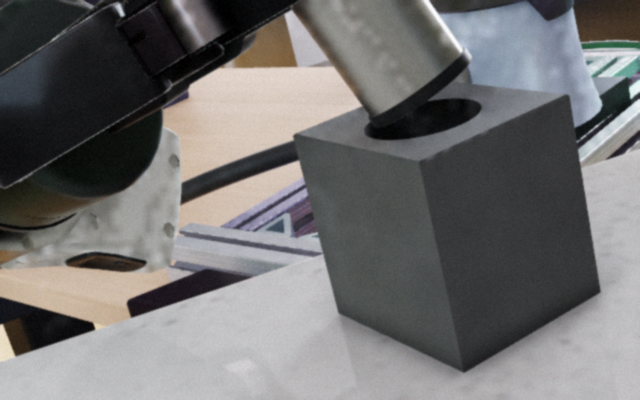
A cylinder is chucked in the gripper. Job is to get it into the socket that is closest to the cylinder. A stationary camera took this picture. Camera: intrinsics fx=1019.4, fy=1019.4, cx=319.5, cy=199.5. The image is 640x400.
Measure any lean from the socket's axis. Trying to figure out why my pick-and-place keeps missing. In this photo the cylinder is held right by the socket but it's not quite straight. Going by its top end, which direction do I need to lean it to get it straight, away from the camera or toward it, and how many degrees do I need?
Toward the camera, 6°
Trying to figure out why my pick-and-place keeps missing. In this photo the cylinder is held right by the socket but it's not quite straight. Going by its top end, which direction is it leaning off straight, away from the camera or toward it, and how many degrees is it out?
Away from the camera, 6°
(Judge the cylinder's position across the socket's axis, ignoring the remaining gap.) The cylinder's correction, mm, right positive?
-1.8 mm
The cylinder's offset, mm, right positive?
1.8 mm
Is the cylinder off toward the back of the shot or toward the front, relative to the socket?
Toward the front
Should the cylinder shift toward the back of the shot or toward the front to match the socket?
Toward the back
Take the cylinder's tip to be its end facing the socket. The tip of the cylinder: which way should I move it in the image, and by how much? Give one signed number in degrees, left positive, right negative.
24°
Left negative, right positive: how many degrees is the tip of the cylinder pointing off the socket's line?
24°
